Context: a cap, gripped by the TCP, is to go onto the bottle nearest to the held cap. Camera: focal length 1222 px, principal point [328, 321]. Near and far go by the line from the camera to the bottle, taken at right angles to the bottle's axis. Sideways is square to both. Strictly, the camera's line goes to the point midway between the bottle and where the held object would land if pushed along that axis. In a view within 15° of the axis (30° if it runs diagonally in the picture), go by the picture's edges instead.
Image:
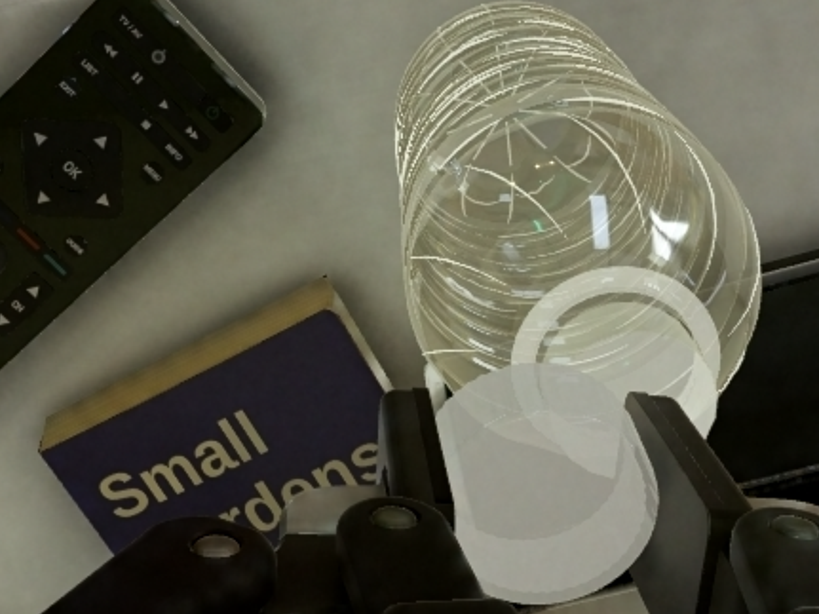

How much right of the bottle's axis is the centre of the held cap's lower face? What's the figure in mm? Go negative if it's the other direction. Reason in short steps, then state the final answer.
Leading end at [528, 459], bottle at [633, 407]
Gap along the axis ≈ 13.6 mm
Pushed straight on, it lands at [517, 413]
Its miss has a component of 111.4 px left
Scale that way ≈ 7.03 px/mm
Offset = 111.4 / 7.03 = 15.8 mm
So: -15.8
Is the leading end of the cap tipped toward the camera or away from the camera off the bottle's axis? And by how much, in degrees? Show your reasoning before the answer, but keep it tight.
If it were straight, the cap would be seen about 30° from end-on
It's seen about 31° from end-on
Its rear end leans 31 - 30 = 1° away from the camera, so its leading end points toward the camera
So: toward, 1 degree
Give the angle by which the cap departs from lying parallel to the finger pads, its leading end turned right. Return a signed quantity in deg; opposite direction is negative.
0
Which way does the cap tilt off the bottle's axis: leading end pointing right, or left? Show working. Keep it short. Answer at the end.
Leading end at [528, 459]
10 mm back along its center line: [540, 499]
If it were straight, that would be at [538, 498]
The difference has a component of 2.3 px right
At about 7.93 px/mm, that's 2.3 / 7.93 = 0.3 mm
Its rear end leans asin(0.3 / 10) = 2° that way, so its leading end points left
So: left
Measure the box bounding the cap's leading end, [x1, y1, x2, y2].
[420, 362, 637, 550]
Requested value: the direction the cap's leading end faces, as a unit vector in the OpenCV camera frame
[0.00, -0.40, 0.92]
